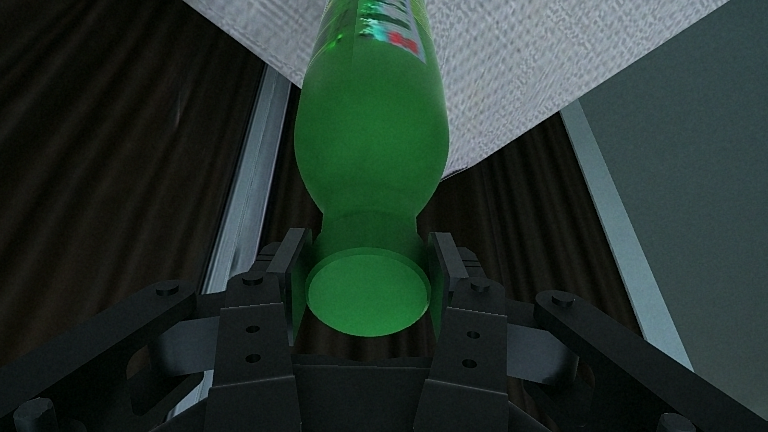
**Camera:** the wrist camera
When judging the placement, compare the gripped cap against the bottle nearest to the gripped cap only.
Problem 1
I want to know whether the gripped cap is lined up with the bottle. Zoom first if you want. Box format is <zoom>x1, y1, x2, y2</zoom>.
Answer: <zoom>290, 180, 460, 350</zoom>
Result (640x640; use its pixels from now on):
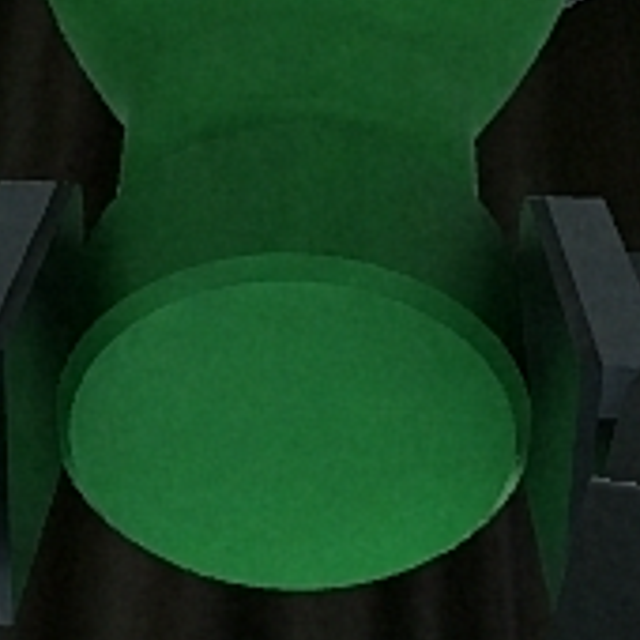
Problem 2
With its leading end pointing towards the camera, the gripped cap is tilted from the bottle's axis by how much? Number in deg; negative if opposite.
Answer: -13
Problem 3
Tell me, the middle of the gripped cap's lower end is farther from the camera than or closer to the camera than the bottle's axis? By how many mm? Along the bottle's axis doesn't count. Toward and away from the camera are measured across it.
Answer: 0.0 mm
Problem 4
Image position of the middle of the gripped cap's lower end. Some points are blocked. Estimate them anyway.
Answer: (299, 303)
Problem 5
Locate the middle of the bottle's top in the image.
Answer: (297, 233)
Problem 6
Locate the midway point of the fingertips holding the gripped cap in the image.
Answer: (299, 316)
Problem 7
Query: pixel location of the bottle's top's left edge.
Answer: (118, 228)
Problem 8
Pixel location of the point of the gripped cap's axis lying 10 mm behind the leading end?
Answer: (295, 382)
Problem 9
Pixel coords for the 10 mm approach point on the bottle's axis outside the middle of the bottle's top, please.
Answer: (294, 322)
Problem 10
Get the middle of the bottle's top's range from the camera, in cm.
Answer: 16.8 cm
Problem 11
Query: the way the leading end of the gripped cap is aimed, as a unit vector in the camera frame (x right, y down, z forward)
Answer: [0.01, -0.61, 0.80]
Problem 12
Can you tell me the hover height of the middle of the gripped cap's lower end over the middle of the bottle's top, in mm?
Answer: 8.0
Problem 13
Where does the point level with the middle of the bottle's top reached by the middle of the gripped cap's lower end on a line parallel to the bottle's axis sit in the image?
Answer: (301, 233)
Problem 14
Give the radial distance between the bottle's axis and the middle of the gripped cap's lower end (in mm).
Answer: 0.4
